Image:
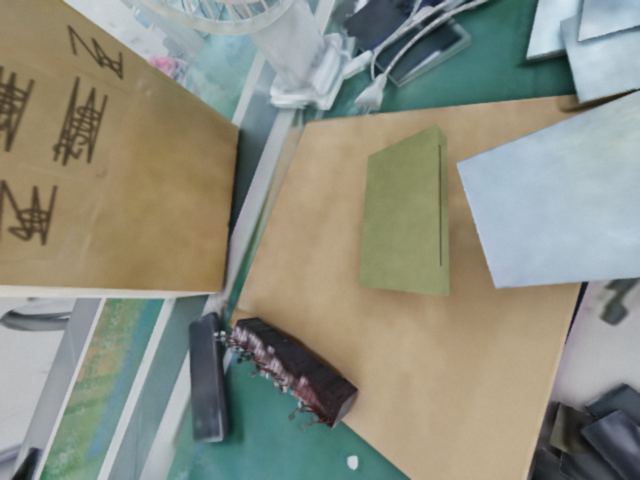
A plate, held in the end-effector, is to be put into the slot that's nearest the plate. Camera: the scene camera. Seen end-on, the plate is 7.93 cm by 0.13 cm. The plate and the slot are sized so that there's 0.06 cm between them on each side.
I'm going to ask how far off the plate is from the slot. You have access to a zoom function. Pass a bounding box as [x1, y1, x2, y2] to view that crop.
[370, 90, 640, 360]
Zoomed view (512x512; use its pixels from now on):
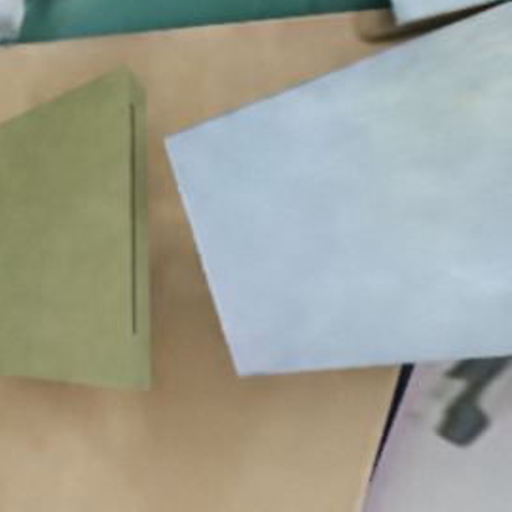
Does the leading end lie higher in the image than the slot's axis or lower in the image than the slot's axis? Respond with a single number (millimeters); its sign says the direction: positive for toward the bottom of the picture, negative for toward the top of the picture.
13
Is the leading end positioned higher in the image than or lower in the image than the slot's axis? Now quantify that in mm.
lower, 13 mm
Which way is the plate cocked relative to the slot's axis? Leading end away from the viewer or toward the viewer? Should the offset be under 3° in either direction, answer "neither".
toward
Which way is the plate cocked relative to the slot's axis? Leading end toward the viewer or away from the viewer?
toward
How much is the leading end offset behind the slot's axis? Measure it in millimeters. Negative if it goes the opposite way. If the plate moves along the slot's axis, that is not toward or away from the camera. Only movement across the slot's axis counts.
2
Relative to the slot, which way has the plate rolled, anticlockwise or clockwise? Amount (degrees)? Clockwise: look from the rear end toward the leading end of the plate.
anticlockwise, 1°
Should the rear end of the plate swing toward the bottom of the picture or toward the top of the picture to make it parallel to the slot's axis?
down
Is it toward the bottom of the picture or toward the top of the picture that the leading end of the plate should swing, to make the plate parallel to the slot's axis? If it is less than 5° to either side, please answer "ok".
up
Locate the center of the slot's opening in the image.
(133, 212)
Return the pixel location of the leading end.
(196, 244)
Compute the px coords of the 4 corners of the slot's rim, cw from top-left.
(131, 103), (134, 107), (135, 334), (132, 333)
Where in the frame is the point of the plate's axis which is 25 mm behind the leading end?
(308, 217)
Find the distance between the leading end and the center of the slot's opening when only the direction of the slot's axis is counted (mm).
15 mm
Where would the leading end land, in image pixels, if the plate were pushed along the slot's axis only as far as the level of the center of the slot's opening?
(141, 251)
